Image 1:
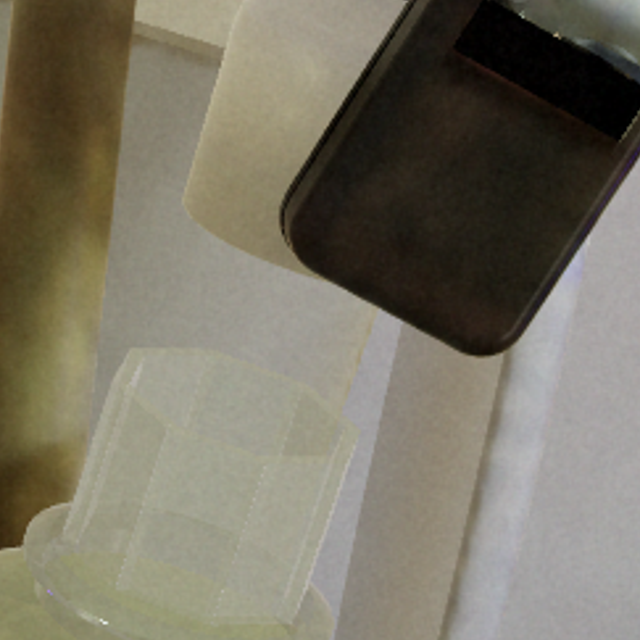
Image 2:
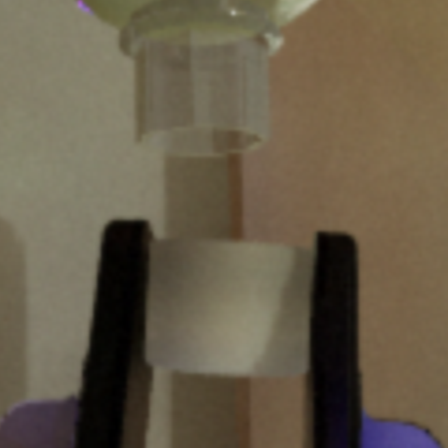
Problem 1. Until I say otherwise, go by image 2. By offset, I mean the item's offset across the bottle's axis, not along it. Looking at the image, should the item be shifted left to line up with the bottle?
Yes

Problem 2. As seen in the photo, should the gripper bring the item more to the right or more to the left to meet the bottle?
It should bring it more to the left.

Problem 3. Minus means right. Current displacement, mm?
-4.5 mm

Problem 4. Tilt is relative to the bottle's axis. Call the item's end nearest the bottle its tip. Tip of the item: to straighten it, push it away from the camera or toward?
Away

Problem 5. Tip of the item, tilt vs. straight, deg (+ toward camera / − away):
1.9°

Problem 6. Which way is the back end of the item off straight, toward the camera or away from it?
Away from the camera, by 1.9°.

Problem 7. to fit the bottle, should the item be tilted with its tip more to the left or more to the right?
left

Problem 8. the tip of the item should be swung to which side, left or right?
left

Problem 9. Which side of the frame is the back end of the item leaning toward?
Left

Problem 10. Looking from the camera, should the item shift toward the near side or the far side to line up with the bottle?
Far side

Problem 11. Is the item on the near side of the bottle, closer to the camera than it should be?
Yes

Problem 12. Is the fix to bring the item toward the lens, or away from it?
Away from the lens, 3.2 mm.
